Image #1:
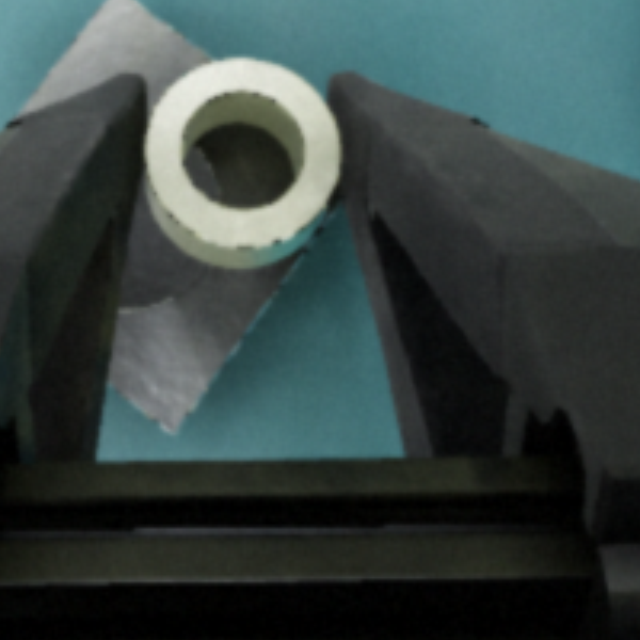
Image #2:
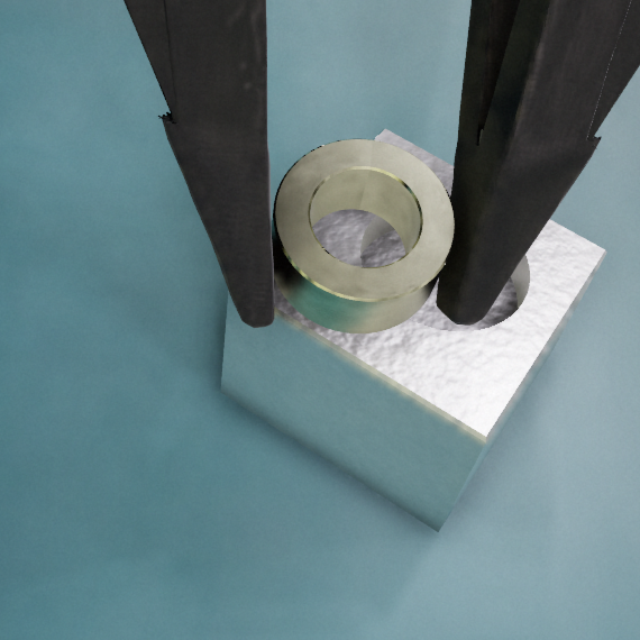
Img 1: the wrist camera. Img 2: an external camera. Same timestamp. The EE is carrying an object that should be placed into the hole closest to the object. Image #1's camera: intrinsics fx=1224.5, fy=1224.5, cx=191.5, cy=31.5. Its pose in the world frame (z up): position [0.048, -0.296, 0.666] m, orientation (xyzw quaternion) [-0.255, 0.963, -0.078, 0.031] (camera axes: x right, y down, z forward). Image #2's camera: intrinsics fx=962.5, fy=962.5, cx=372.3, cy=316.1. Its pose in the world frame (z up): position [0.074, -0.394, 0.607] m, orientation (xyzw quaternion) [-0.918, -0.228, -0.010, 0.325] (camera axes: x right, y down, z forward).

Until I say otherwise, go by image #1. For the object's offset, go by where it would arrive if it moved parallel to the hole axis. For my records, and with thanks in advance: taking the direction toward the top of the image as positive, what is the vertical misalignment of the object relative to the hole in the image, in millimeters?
+4.5 mm

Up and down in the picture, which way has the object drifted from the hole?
Up

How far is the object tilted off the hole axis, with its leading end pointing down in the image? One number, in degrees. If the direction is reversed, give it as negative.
14

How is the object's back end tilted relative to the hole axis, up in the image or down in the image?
Up

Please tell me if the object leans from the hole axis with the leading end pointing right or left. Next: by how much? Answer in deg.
2° left

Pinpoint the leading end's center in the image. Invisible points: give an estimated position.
[238, 176]

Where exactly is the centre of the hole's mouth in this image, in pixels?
[123, 211]

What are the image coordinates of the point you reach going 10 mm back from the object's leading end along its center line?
[242, 154]

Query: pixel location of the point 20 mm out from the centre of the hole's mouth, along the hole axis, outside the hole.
[111, 208]

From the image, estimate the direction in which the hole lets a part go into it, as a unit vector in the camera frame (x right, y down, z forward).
[0.02, 0.17, 0.99]

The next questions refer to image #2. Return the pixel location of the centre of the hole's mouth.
[446, 260]

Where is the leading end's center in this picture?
[354, 255]

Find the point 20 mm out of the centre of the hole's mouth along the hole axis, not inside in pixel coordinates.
[478, 170]

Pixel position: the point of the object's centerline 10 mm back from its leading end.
[364, 223]

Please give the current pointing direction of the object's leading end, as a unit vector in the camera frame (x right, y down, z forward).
[-0.14, 0.39, 0.91]

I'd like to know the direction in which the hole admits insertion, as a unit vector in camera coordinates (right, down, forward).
[-0.17, 0.59, 0.79]

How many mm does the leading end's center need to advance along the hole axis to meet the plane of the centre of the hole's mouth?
5.7 mm

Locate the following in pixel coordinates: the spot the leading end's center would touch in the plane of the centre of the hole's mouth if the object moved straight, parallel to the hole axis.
[348, 279]

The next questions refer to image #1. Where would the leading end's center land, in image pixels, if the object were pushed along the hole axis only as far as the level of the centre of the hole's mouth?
[237, 178]
